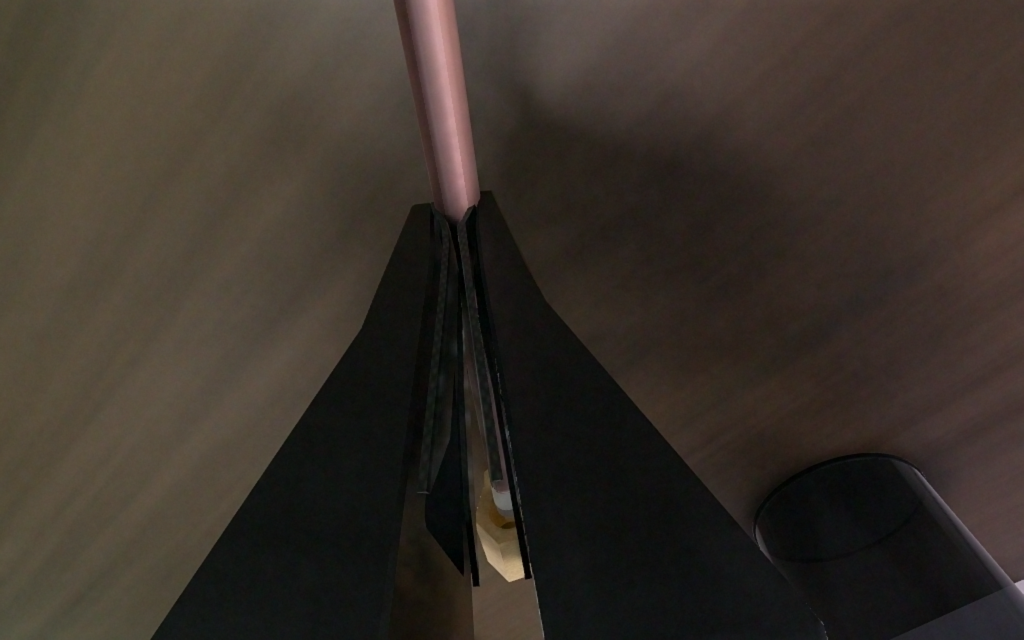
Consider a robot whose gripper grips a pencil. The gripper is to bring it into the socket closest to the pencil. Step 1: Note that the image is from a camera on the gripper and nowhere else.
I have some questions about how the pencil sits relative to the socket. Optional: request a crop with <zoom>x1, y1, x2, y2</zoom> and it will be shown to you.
<zoom>440, 450, 540, 550</zoom>
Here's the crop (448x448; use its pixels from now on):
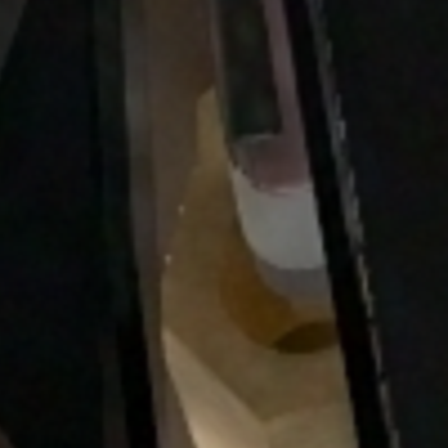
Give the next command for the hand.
Swing the pencil's back end 9° toward the viewer, pivoting on its leading end. Then guide it straight in.
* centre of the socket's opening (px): (300, 268)
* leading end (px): (309, 258)
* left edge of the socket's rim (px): (216, 286)
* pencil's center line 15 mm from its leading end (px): (289, 139)
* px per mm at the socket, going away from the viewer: 15.2
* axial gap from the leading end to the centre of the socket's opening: 2 mm
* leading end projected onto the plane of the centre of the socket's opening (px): (311, 270)
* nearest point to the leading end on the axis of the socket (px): (297, 255)
